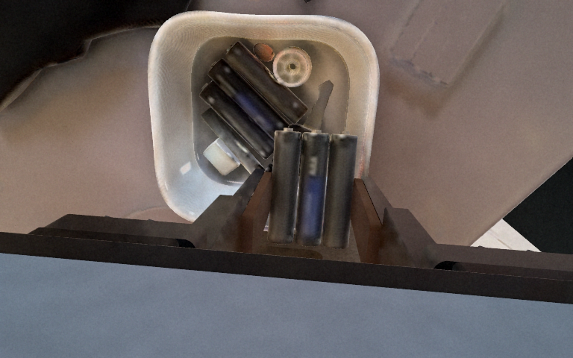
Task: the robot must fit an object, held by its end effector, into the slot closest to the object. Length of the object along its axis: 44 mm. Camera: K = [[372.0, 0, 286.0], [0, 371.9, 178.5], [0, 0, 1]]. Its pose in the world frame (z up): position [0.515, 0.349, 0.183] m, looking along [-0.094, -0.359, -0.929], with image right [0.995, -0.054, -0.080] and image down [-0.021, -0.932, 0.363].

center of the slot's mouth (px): [283, 254]
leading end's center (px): [307, 243]
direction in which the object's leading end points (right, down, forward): [-0.07, 0.99, 0.13]
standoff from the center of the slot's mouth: 11 mm
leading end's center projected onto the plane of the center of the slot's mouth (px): [305, 268]
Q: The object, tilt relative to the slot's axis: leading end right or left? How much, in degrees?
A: 0 degrees
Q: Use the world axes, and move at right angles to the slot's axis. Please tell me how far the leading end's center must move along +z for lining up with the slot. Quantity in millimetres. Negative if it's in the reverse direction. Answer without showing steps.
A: -9
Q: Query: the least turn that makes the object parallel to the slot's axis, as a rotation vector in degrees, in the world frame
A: [14, -1, 0]
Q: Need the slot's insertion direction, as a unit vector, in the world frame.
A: [-0.10, -0.99, 0.00]
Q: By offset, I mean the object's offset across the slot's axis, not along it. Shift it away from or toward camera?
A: Away
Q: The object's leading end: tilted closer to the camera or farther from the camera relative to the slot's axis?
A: closer
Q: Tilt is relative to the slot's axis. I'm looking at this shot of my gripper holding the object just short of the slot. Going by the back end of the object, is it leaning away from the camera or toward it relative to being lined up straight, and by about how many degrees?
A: Away from the camera, 14°
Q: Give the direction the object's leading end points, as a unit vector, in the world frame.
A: [-0.10, -0.97, 0.24]
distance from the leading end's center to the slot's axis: 13 mm
